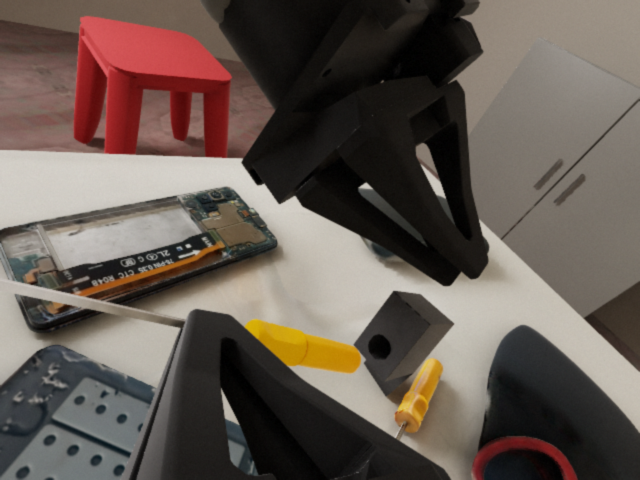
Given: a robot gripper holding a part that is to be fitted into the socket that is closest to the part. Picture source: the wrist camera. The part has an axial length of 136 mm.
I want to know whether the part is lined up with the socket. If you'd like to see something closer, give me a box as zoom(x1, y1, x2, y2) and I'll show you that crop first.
zoom(280, 280, 430, 430)
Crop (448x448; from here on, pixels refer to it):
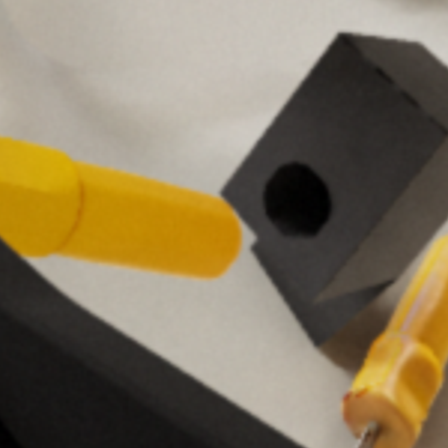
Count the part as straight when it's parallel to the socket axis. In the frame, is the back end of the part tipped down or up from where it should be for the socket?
up
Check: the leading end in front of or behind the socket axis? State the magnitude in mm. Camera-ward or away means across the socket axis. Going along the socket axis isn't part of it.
In front, 4.2 mm
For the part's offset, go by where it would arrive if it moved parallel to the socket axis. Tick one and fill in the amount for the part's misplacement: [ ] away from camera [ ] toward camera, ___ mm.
Toward camera, 4.2 mm
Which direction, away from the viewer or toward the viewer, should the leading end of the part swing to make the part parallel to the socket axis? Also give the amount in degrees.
Away, 8°
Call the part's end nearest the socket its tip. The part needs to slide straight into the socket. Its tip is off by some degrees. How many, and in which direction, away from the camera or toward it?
8 degrees, toward the camera.
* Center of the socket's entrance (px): (296, 201)
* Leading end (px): (219, 240)
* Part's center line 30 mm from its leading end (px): (53, 205)
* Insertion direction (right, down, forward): [0.63, 0.17, 0.76]
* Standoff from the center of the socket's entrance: 30.7 mm
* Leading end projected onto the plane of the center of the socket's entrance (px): (323, 222)
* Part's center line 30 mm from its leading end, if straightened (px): (80, 264)
